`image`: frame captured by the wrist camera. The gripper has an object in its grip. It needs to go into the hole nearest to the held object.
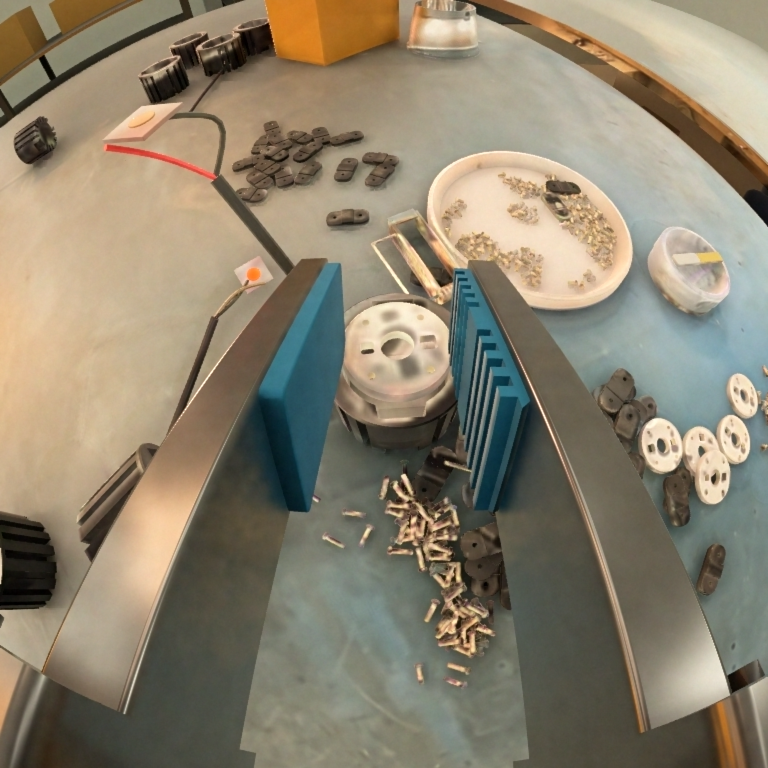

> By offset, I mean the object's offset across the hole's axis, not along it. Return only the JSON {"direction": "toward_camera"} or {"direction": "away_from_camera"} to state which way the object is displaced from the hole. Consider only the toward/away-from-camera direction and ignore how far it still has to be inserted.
{"direction": "toward_camera"}
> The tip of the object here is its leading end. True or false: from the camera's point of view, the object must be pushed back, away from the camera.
True
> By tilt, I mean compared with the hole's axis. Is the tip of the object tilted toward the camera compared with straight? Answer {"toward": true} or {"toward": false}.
{"toward": true}
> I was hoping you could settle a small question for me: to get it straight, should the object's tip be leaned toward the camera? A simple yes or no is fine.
No
